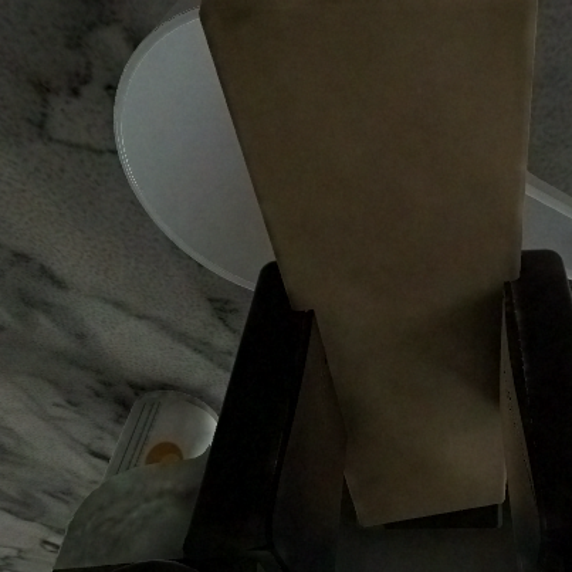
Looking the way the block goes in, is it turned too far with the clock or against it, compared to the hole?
Against it

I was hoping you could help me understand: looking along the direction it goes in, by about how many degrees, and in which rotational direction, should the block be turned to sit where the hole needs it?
11.0° clockwise

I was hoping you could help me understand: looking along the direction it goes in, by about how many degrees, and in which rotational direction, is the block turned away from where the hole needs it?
11.0° counterclockwise

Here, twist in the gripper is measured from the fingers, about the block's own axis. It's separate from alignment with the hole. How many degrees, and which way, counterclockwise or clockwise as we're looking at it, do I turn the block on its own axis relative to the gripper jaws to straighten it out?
8.3 degrees clockwise

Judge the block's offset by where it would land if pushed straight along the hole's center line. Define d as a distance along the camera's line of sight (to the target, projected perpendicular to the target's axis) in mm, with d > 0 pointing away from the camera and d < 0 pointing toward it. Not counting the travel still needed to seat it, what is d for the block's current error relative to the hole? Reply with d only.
-1.6

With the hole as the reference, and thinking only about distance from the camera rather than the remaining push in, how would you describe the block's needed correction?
Further from the camera

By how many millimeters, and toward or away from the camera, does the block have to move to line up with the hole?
1.6 mm away from the camera.
